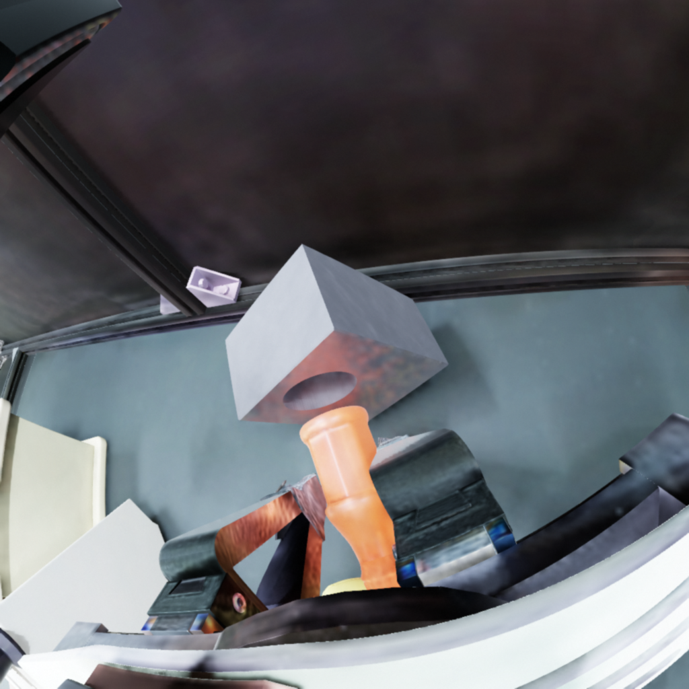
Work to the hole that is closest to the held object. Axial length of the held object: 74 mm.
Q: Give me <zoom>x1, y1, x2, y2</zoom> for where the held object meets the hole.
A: <zoom>170, 280, 560, 670</zoom>
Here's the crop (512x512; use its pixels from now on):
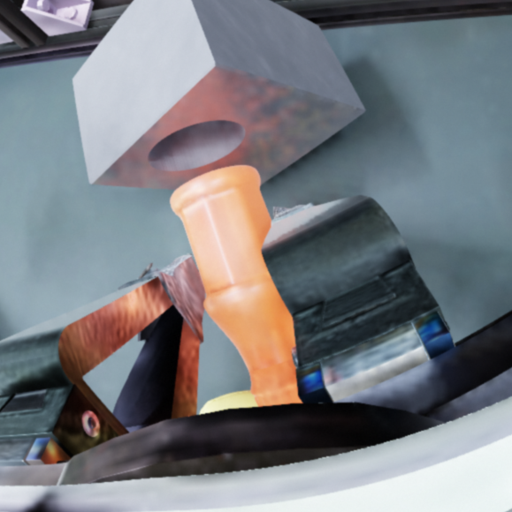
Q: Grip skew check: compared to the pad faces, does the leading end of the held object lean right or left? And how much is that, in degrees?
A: 0°
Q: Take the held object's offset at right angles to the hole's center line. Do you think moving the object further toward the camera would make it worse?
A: No
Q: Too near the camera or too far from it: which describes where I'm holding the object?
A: Too far from it.
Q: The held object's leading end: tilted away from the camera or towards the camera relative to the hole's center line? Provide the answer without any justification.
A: Towards
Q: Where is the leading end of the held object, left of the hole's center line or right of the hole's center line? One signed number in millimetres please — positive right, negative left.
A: 1.2
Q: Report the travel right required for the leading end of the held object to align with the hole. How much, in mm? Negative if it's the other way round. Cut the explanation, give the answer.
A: -1.2
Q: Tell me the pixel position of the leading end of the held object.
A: (212, 183)
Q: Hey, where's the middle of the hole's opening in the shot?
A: (197, 147)
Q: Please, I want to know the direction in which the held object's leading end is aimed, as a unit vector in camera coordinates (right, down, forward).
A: [-0.33, -0.82, 0.47]
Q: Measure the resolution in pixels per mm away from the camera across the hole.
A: 1.4
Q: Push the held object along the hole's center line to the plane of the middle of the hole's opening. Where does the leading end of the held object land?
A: (204, 159)
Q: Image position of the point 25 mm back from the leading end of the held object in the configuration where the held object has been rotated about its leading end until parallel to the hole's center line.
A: (237, 255)
